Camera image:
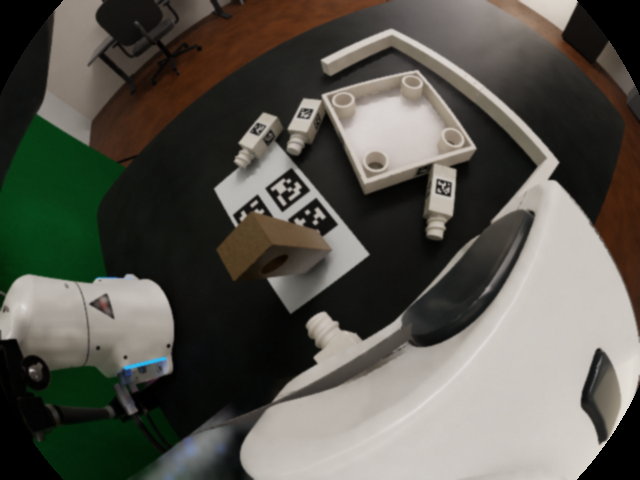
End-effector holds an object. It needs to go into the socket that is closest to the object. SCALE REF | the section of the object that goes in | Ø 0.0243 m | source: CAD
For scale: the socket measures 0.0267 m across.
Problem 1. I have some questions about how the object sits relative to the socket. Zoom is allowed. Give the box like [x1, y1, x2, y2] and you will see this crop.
[200, 230, 350, 380]
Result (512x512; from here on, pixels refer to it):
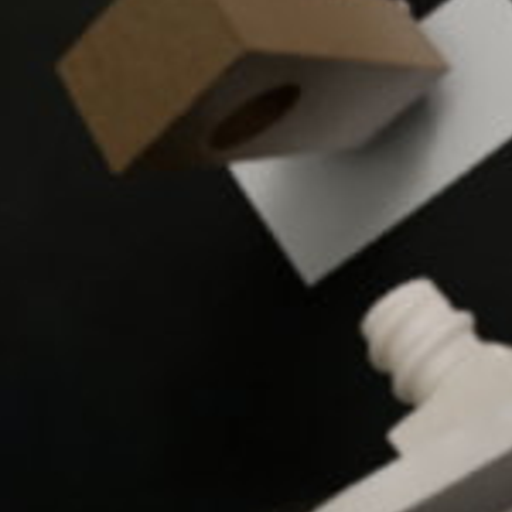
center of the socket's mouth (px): (254, 118)
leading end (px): (396, 307)
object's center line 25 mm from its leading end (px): (461, 390)
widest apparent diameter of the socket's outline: 110 px
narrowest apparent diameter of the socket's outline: 34 px
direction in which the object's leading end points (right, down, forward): [-0.57, -0.58, 0.58]
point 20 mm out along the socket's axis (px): (300, 186)
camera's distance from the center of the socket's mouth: 19.9 cm
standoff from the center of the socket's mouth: 55.8 mm
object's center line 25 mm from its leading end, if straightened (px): (460, 394)
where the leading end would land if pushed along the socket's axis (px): (262, 115)

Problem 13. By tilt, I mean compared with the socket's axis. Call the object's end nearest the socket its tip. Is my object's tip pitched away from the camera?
Yes.

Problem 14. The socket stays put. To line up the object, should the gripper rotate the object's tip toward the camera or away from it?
Rotate the tip 20° toward the camera.

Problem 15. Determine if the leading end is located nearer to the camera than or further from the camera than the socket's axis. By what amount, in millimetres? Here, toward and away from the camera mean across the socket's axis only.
Hard to tell from this view: probably between 2.0 mm nearer and 10.0 mm further. A closer look or another angle would help.

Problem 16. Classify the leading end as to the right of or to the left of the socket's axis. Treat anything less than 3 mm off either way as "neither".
neither

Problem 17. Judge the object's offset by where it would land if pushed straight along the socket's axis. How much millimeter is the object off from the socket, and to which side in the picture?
2.0 mm to the right
